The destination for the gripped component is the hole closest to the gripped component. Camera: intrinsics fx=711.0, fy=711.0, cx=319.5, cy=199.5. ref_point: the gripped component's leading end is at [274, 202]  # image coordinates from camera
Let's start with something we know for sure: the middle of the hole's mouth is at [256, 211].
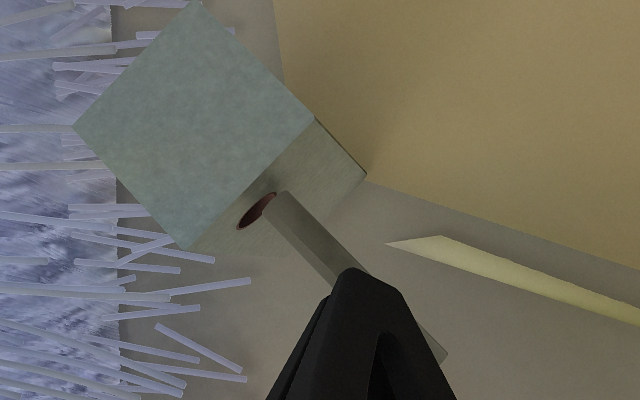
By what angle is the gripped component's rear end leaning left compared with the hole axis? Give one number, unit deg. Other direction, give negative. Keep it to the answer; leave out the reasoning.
-1
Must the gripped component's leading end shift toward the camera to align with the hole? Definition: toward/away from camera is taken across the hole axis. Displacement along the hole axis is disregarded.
No
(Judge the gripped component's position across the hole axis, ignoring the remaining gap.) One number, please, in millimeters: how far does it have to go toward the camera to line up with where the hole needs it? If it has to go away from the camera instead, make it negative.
-2.7 mm
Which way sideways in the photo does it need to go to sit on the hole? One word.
left
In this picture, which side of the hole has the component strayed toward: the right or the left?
It has strayed toward the right.
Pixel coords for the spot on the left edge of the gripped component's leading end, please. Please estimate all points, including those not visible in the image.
[261, 214]
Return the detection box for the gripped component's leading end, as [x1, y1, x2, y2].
[261, 189, 287, 215]
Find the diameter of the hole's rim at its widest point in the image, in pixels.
48
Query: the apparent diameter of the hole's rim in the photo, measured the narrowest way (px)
12
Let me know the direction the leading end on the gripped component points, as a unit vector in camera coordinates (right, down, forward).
[-0.70, -0.70, 0.18]
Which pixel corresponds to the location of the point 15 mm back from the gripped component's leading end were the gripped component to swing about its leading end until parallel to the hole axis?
[320, 250]
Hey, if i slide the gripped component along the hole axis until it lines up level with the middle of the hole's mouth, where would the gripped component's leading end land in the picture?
[268, 196]
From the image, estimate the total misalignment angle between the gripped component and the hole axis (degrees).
2
